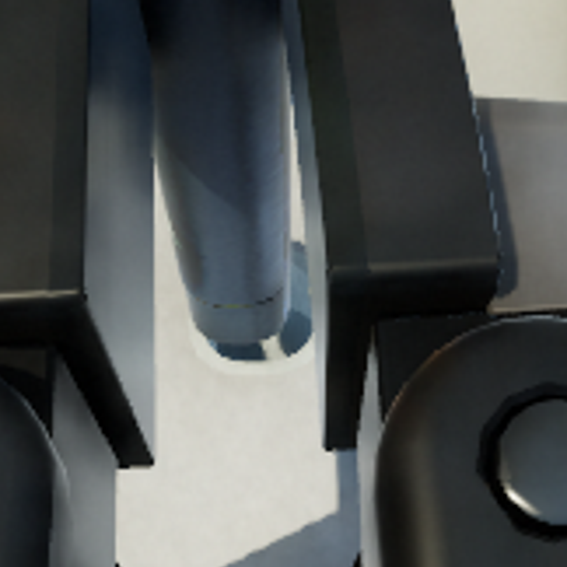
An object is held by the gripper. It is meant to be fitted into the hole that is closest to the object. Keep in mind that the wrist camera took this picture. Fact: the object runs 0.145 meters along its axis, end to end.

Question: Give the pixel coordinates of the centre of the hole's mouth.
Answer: (258, 309)
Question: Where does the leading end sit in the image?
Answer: (239, 301)
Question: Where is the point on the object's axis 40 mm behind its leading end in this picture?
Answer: (217, 97)
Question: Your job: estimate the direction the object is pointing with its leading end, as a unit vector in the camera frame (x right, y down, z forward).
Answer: [0.17, 0.41, 0.90]
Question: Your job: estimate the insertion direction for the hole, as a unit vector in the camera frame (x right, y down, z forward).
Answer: [0.23, 0.45, 0.87]
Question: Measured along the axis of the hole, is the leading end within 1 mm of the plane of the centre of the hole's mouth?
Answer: No
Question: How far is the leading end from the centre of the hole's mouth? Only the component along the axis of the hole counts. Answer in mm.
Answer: 3 mm
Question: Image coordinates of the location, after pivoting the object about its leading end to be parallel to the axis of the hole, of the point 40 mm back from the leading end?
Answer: (184, 79)
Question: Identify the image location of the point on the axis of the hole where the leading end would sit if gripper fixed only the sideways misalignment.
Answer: (255, 296)
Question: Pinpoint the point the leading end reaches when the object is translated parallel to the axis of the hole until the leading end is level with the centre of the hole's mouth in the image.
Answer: (242, 314)
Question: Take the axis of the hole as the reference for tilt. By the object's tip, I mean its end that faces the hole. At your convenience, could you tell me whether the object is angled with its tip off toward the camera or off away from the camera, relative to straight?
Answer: Away
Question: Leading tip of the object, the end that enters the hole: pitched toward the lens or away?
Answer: Away
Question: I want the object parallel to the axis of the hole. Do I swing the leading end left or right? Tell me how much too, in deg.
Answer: Right, 3°
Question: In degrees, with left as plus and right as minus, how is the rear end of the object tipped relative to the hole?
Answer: -3°
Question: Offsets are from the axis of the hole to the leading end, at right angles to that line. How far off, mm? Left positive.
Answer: 2 mm
